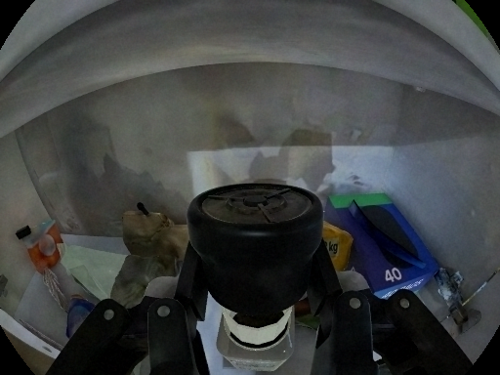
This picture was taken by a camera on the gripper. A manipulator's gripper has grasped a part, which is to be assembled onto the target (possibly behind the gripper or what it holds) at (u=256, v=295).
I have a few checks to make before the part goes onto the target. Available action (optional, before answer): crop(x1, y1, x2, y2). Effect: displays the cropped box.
crop(110, 140, 340, 370)
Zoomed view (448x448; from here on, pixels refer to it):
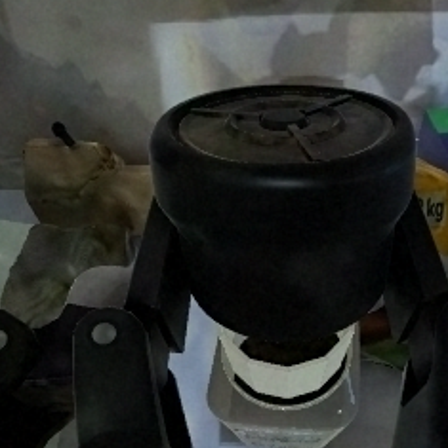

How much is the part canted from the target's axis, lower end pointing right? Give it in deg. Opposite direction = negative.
1

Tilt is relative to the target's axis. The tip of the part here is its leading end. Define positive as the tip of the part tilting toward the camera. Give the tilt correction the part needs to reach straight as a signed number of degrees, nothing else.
-17

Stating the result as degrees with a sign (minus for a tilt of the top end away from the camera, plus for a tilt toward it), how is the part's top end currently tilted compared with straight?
-17°

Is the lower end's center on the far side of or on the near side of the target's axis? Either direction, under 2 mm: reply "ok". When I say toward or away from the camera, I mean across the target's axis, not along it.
ok

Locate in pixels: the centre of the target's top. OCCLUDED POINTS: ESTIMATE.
(285, 303)

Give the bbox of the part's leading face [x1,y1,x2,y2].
[188, 214, 386, 343]

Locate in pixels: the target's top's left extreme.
(212, 301)

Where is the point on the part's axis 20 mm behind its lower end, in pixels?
(286, 196)

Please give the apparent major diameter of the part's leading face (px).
198 px

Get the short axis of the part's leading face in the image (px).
128 px

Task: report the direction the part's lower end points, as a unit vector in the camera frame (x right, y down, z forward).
[0.03, 0.96, 0.26]

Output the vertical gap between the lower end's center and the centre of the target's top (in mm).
22 mm

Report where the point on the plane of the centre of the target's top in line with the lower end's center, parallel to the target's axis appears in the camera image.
(287, 306)

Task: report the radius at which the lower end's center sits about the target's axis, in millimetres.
1 mm
